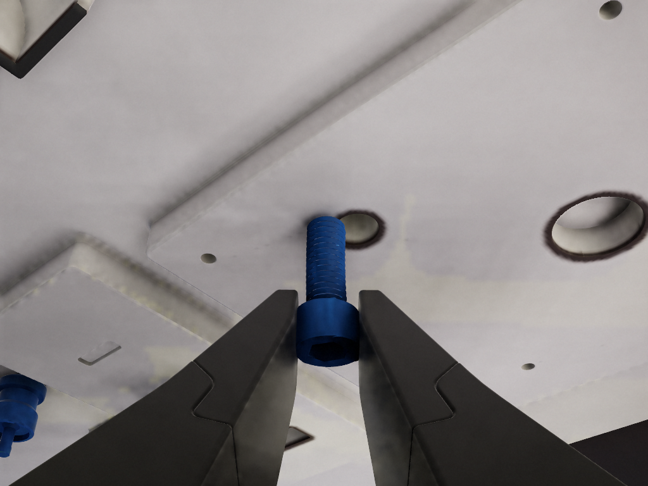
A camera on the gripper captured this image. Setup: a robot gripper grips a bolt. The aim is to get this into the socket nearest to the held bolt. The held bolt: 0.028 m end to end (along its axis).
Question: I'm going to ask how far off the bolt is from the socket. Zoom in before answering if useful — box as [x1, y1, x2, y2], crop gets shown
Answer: [240, 180, 430, 370]
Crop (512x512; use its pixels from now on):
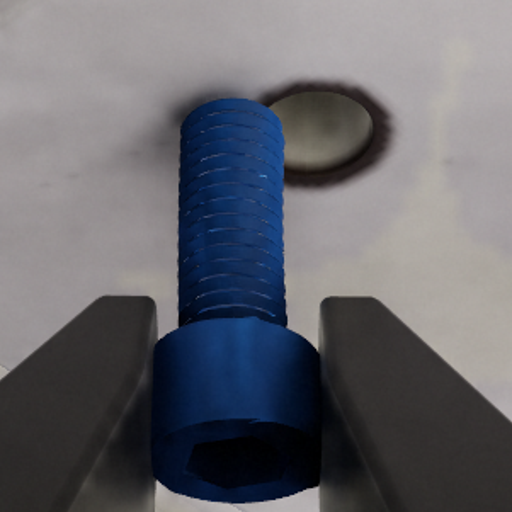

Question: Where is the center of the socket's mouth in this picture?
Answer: (313, 135)

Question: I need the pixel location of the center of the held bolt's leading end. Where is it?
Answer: (232, 129)

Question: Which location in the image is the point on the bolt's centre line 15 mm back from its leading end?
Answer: (234, 300)

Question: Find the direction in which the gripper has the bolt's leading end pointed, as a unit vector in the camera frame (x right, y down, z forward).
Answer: [-0.01, -0.81, 0.58]

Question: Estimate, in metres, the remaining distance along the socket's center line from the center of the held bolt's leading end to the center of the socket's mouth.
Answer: 0.0012 m

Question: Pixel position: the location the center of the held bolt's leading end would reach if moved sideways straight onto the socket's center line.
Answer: (313, 147)

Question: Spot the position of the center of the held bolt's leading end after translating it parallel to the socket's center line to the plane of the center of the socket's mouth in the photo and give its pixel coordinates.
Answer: (232, 118)

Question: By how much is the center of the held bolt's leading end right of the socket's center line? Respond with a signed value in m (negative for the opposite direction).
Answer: -0.0061

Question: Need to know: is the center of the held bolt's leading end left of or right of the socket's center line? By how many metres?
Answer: left, 0.0061 m

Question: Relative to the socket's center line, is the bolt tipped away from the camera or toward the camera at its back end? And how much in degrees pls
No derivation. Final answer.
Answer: away, 6°

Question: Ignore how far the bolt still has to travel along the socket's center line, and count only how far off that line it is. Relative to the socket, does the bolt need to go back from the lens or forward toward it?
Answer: Back from the lens, 2.0 mm.

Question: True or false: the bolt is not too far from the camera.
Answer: True

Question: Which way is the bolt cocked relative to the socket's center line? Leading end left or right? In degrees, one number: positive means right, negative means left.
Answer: -1

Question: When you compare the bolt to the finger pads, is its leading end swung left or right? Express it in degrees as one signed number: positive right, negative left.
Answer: -1
